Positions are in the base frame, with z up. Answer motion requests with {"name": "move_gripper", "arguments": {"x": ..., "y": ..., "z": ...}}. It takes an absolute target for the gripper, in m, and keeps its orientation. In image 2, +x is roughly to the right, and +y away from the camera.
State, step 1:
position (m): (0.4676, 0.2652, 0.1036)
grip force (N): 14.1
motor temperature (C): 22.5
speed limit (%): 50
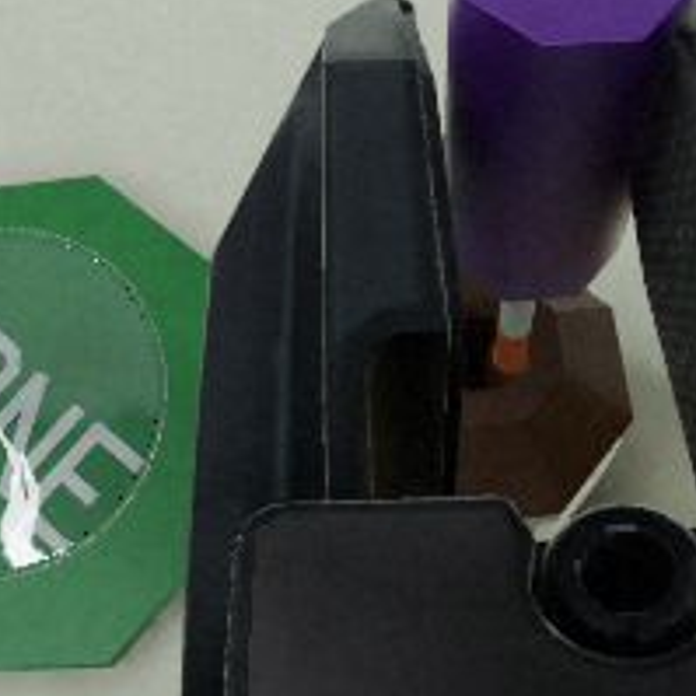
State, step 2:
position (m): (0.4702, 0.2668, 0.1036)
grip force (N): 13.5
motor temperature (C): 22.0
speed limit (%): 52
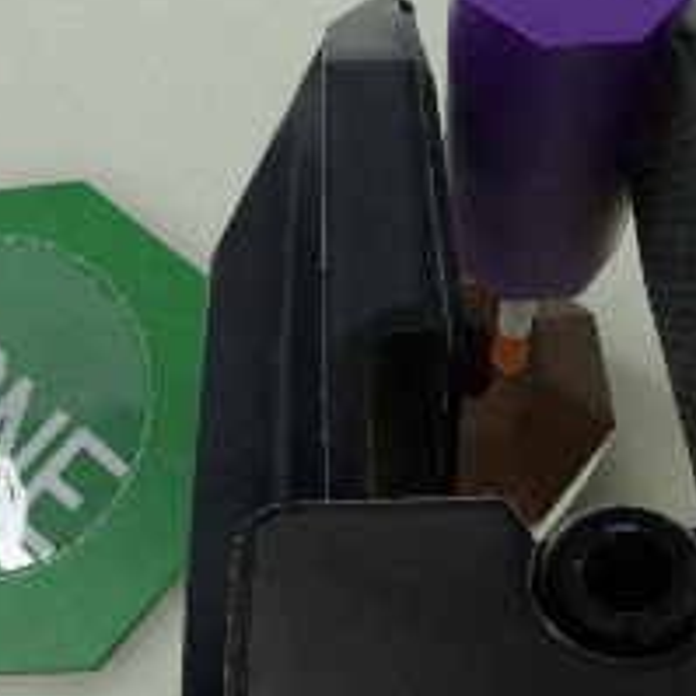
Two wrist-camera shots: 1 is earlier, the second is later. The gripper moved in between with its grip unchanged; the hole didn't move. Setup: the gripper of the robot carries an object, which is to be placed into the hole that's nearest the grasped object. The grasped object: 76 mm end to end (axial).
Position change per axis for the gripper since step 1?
(0.0026, 0.0016, 0.0000)

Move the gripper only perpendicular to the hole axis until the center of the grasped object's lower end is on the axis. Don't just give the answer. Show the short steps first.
Now at (0.4702, 0.2668, 0.1036)
Move by (-0.0064, 0.0010, 0.0000)
x: 0.4702 - 0.0064 = 0.4638
y: 0.2668 + 0.0010 = 0.2678
z: 0.1036 + 0.0000 = 0.1036
So: {"name": "move_gripper", "arguments": {"x": 0.4638, "y": 0.2678, "z": 0.1036}}

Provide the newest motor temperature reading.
22.0 C

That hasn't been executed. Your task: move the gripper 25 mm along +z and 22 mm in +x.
{"name": "move_gripper", "arguments": {"x": 0.4922, "y": 0.2668, "z": 0.1286}}
